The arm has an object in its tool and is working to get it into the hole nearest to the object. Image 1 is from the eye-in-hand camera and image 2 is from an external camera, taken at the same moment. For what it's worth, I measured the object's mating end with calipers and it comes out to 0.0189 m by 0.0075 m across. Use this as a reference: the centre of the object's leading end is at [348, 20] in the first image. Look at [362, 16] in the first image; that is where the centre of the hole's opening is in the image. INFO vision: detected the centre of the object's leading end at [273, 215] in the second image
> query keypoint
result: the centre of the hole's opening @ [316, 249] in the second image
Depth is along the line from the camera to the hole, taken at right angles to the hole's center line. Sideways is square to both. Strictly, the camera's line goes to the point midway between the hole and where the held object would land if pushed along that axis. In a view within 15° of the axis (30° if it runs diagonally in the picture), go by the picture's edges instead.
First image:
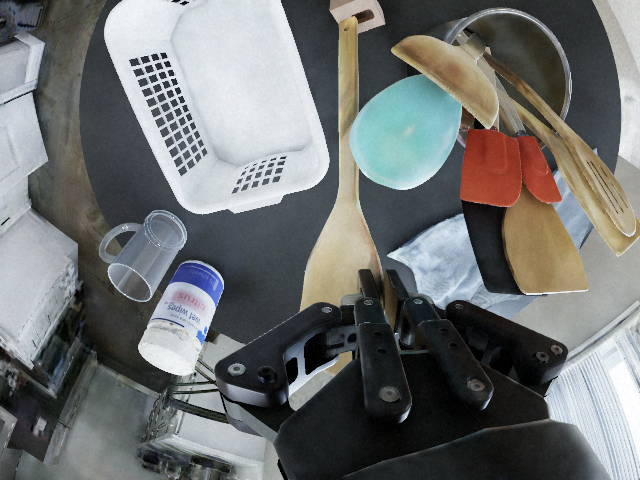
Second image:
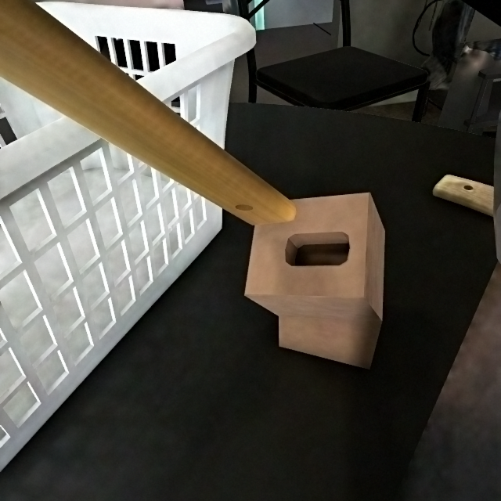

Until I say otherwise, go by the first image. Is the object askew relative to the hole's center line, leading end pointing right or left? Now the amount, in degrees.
0 degrees
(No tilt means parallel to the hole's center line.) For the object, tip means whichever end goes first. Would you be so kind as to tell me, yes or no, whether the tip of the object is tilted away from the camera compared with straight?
No
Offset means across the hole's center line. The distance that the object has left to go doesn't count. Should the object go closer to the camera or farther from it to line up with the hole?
Farther
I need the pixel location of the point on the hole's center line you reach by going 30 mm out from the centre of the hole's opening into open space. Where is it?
[363, 29]
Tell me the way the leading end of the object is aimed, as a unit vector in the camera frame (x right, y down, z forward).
[0.06, -0.98, 0.20]
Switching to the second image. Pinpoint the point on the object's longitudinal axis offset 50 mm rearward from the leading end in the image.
[185, 155]
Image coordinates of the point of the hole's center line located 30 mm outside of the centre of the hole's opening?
[286, 212]
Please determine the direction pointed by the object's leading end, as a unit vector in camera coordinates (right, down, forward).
[0.50, 0.24, 0.83]
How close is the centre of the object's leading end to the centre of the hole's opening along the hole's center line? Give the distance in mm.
12.9 mm
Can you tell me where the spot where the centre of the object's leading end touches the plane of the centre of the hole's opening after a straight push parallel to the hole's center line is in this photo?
[286, 230]
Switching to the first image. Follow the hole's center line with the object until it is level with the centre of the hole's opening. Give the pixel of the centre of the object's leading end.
[348, 15]
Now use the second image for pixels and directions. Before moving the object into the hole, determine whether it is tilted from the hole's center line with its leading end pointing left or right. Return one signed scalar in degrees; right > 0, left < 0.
8
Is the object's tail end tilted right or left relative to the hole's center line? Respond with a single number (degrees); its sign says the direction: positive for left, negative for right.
8
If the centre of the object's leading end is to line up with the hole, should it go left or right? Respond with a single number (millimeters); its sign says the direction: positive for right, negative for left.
3.9
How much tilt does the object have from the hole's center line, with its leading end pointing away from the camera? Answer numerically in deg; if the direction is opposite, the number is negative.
3
